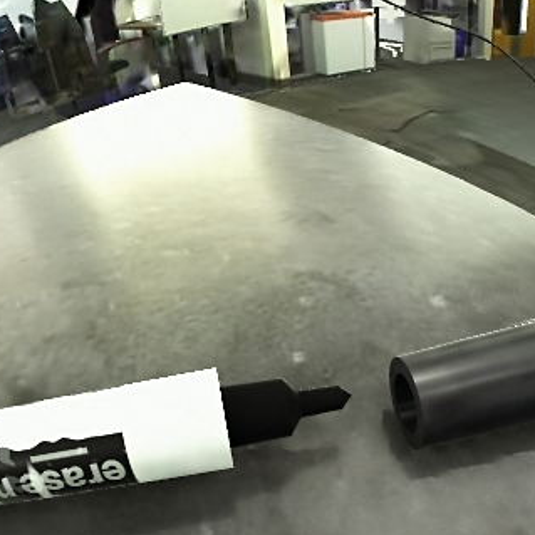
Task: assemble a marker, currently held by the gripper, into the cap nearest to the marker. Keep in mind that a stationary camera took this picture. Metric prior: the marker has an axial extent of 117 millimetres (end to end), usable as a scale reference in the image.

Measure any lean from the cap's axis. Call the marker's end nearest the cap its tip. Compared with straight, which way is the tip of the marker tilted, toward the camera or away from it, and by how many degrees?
Away from the camera, 3°
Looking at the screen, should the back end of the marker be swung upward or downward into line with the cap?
downward
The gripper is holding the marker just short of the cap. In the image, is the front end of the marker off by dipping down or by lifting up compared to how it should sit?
down
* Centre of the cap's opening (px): (405, 403)
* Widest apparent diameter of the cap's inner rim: 62 px
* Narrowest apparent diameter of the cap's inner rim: 18 px
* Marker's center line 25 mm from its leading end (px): (199, 422)
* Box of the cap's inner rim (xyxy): [394, 373, 417, 433]
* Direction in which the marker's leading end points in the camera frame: [0.97, -0.17, 0.15]
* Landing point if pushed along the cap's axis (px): (402, 383)
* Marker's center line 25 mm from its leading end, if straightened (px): (201, 429)
